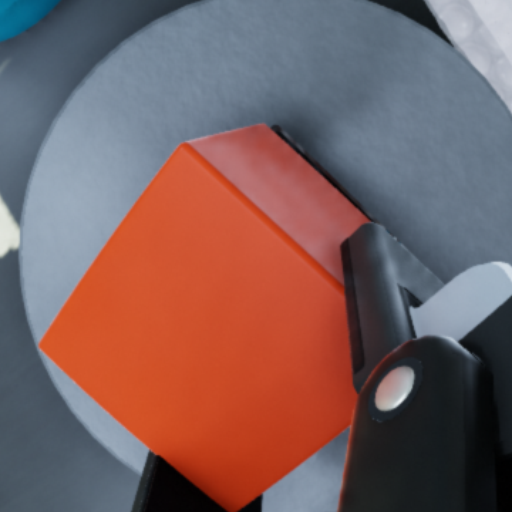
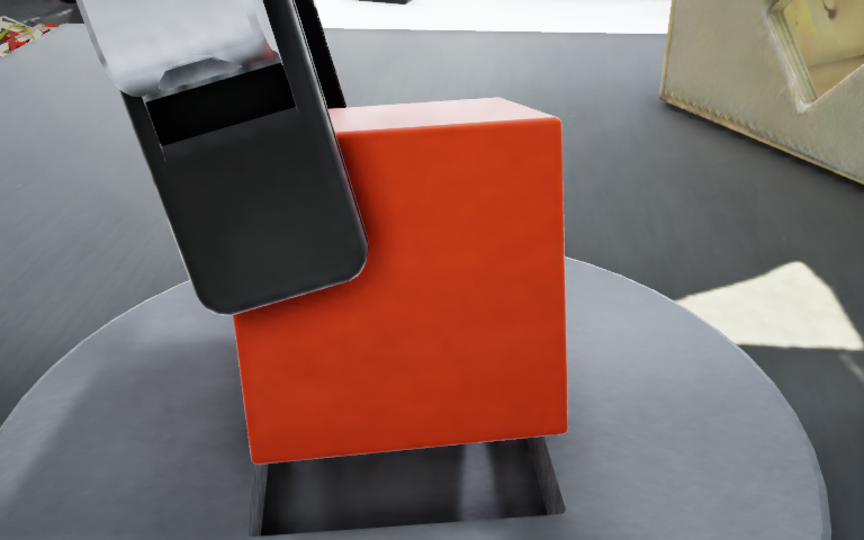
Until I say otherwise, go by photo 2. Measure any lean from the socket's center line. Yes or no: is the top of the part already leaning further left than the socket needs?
yes
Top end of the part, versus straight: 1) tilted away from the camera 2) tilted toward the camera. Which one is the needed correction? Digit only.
2
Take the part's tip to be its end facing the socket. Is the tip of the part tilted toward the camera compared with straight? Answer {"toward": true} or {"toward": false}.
{"toward": true}
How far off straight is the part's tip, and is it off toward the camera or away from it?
15°, toward the camera
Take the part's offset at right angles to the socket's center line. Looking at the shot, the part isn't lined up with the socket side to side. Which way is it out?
Right
